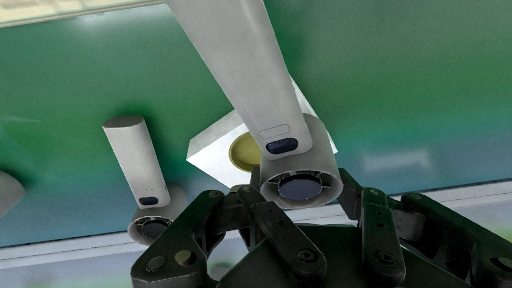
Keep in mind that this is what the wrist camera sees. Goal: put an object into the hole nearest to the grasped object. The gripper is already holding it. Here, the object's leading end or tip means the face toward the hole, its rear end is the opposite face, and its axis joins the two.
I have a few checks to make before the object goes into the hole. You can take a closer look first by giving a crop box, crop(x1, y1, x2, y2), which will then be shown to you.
crop(190, 20, 390, 220)
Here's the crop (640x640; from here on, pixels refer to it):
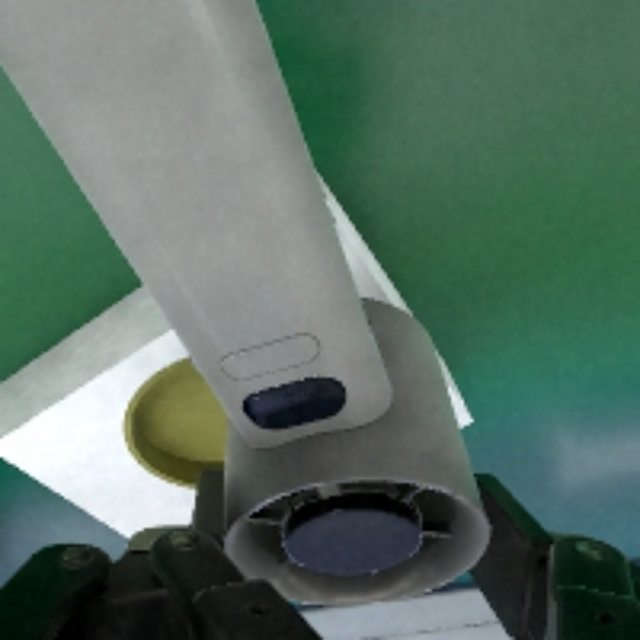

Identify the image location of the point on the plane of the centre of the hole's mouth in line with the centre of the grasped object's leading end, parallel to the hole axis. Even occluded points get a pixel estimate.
(323,349)

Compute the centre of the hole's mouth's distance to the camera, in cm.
21.1 cm

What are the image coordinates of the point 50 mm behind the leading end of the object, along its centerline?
(351,535)

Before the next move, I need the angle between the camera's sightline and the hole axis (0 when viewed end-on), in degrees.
47°

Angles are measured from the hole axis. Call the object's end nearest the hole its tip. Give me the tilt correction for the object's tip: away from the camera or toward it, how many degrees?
Away from the camera, 4°

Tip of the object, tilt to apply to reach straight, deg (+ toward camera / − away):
-4°

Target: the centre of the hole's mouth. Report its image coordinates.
(225,427)

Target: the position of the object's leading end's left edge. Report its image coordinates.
(230,383)

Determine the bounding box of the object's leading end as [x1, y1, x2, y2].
[228, 293, 435, 433]

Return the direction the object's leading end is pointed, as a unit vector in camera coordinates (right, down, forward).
[0.02, -0.76, 0.65]

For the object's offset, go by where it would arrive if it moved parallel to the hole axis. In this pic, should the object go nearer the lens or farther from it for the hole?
Farther

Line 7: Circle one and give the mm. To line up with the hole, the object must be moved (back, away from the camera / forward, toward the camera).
Back, away from the camera, 22.5 mm

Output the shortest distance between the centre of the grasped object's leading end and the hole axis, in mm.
39.7 mm
